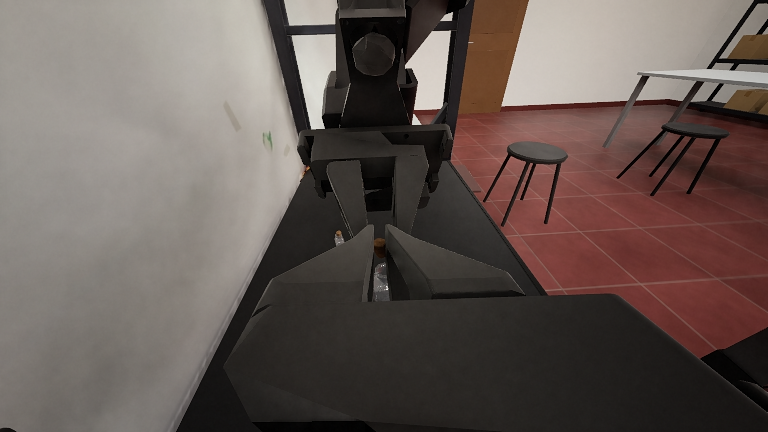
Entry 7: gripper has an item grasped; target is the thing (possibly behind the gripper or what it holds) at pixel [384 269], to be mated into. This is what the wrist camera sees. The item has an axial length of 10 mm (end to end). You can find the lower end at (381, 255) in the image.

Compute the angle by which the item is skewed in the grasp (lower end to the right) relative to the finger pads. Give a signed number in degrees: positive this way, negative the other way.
+10
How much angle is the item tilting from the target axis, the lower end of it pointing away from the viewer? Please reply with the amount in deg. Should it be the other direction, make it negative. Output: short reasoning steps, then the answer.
Lower end at (381, 255)
10 mm back along its center line: (378, 241)
If it were straight, that would be at (381, 242)
The difference has a component of 1.0 px away from the viewer
At about 1.31 px/mm, that's 1.0 / 1.31 = 0.8 mm
Its rear end leans asin(0.8 / 10) = 5° that way, so its lower end points toward the viewer
Answer: -5
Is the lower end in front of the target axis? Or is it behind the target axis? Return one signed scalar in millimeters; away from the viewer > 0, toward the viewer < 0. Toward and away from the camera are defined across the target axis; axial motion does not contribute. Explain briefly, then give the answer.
Lower end at (381, 255), target at (384, 269)
Gap along the axis ≈ 4.0 mm
Pushed straight in, it lands at (381, 260)
Its miss has a component of 9.0 px away from the viewer
Scale that way ≈ 1.4 px/mm
Offset = 9.0 / 1.4 = 6.4 mm
Answer: +6.4
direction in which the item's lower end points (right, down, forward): [0.15, 0.83, 0.53]
